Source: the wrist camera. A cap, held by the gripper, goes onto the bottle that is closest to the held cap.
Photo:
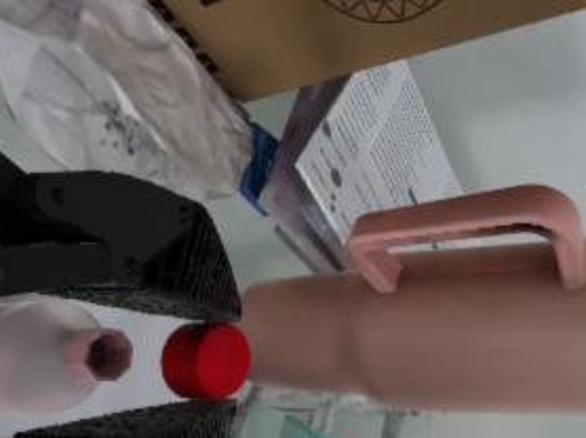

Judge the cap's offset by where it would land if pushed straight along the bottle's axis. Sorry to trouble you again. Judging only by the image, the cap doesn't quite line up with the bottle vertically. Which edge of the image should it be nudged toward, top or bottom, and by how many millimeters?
Top, 2.8 mm
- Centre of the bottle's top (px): (109, 354)
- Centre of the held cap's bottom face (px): (189, 360)
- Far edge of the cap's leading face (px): (217, 359)
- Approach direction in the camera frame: [-0.91, 0.07, 0.41]
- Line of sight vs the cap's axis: 43°
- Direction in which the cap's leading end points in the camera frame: [-0.91, 0.06, 0.41]
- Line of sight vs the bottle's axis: 37°
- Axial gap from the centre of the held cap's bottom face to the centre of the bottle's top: 36.6 mm
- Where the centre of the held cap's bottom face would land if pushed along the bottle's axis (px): (109, 362)
